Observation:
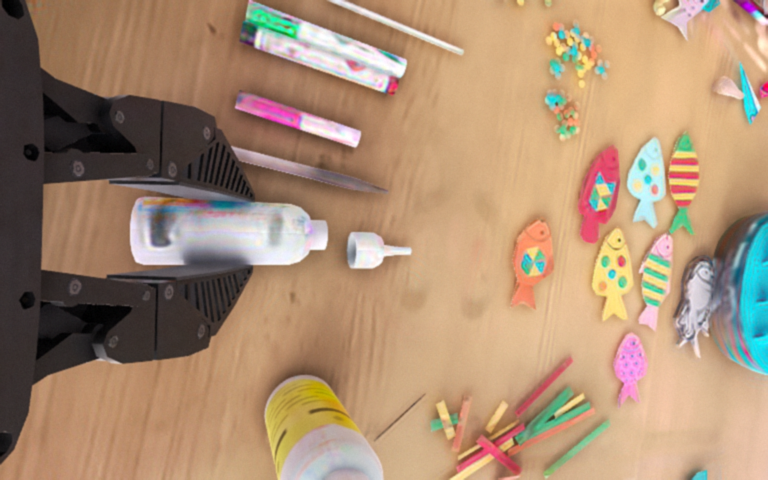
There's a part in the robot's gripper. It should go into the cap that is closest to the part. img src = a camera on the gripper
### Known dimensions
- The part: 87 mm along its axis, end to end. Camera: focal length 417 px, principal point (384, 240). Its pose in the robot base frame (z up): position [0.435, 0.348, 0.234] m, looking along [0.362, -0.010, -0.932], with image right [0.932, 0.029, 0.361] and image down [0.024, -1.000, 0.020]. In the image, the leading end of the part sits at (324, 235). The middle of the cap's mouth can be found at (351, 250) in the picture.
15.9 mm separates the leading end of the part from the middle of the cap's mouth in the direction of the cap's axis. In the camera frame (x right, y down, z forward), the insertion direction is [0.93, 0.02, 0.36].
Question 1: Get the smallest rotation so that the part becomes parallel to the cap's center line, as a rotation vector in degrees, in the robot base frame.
[0, 0, 0]
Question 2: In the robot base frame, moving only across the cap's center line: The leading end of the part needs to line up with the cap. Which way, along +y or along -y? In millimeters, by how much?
-y, 7.7 mm
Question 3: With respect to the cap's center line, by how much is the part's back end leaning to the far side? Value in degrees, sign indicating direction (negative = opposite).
0
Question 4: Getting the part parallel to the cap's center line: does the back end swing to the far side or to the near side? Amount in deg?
0 degrees
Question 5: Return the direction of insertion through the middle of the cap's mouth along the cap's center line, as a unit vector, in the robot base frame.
[1.00, 0.00, 0.00]
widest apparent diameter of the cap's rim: 31 px
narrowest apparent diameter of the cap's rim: 9 px
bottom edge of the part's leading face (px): (324, 249)
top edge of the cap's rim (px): (352, 234)
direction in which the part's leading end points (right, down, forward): [0.93, 0.02, 0.37]
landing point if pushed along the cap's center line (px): (353, 236)
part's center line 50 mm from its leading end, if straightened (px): (222, 232)
